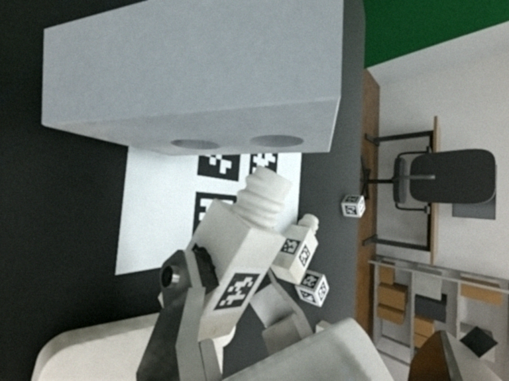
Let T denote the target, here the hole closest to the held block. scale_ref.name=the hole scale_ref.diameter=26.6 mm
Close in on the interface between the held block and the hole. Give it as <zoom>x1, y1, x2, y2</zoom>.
<zoom>150, 60, 450, 360</zoom>
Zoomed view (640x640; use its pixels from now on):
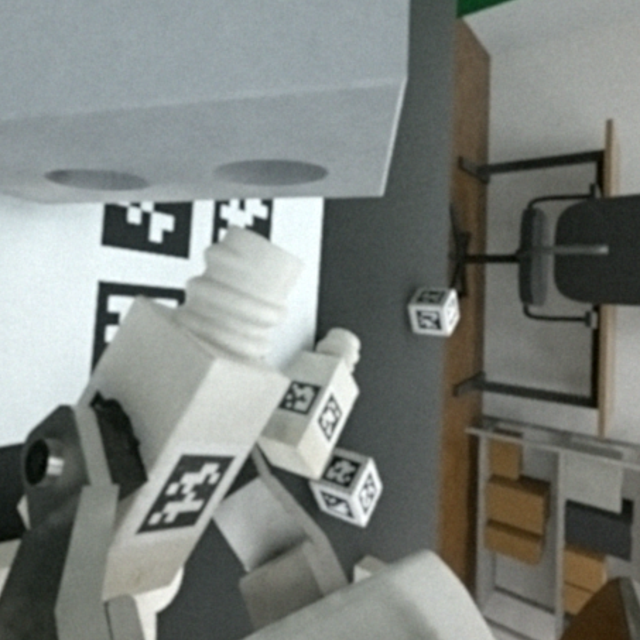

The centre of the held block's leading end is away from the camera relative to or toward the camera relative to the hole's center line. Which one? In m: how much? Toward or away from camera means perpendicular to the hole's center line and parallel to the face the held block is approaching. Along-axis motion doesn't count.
away, 0.0017 m

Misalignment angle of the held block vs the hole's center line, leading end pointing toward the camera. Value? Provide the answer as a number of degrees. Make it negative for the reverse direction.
0
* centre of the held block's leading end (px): (268, 243)
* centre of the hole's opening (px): (269, 174)
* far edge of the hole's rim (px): (269, 185)
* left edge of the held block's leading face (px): (231, 222)
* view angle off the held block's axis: 86°
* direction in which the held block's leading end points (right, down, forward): [0.49, -0.87, -0.05]
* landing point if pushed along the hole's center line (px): (270, 175)
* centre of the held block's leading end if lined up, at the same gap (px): (267, 243)
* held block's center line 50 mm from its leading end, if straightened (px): (262, 458)
